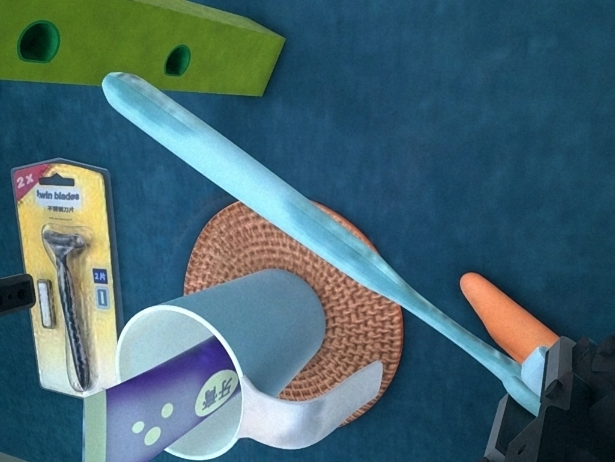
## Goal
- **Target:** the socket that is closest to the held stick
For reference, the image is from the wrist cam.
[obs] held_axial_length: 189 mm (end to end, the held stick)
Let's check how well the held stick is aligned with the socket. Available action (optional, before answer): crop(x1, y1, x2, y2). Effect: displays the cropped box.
crop(0, 20, 260, 280)
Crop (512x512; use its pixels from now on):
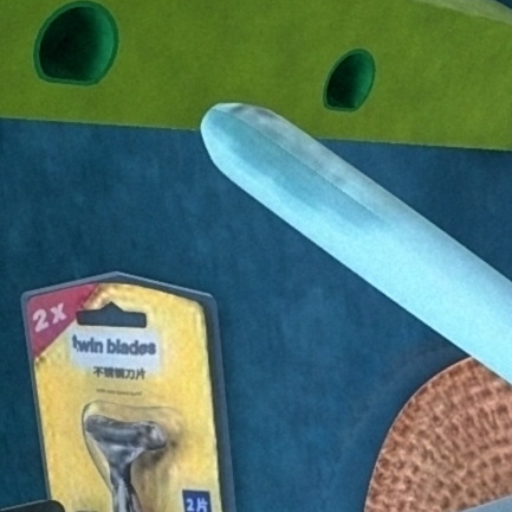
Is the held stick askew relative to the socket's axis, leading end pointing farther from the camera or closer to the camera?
Closer
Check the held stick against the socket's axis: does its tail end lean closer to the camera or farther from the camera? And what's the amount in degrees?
10° farther
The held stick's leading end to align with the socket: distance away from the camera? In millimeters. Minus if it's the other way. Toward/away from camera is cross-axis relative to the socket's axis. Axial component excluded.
-4.1
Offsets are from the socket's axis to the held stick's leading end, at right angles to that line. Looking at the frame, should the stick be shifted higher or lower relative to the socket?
Lower
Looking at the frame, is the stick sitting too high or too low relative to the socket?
Too high
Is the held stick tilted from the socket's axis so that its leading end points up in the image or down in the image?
Up
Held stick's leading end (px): (214,119)
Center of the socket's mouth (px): (77,48)
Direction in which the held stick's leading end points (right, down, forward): [-0.80, -0.58, 0.13]
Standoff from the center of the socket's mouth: 29.7 mm
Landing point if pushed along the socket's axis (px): (100,46)
